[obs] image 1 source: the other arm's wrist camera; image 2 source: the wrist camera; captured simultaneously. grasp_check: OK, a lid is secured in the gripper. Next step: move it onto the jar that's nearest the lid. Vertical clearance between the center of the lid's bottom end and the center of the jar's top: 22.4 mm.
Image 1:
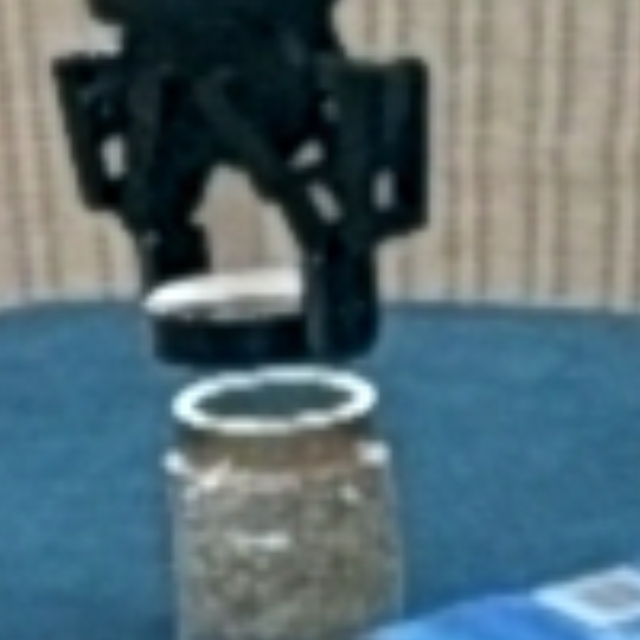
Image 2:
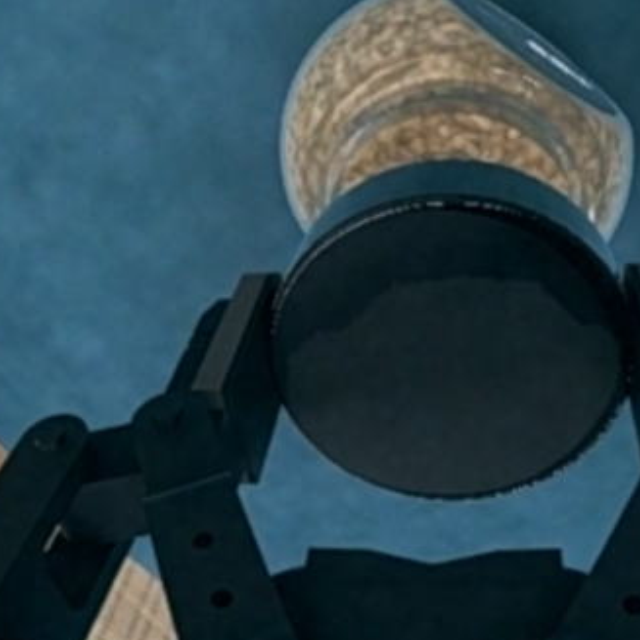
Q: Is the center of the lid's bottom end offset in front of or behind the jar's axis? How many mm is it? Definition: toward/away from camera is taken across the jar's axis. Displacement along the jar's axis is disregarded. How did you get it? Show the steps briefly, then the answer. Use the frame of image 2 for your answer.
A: Image 2: leading end at (454, 316), jar at (451, 234)
Image 1: leading end at (255, 344), jar at (274, 399)
Let g be the gap along the axis, d the offset away from image 2's camera, and s the offset to the right in image 2
s ≈ 1.6 mm
In image 2 it looks 16.1 mm out along the axis: 0.43 g + 0.9 d - 0.01 s = 16.1
In image 1 it looks 19.8 mm out along the axis: 0.96 g - 0.17 d - 0.24 s = 19.8
Solving: g = 22.3 mm, d = 7.2 mm
Answer: 7.2 mm behind
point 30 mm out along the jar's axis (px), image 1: (270, 318)
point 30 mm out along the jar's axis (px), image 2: (446, 305)
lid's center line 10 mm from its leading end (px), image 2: (452, 344)
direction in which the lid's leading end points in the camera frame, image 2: [0.08, -0.45, 0.89]
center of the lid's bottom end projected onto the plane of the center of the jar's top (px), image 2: (456, 263)
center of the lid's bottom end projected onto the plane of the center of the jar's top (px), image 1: (258, 404)
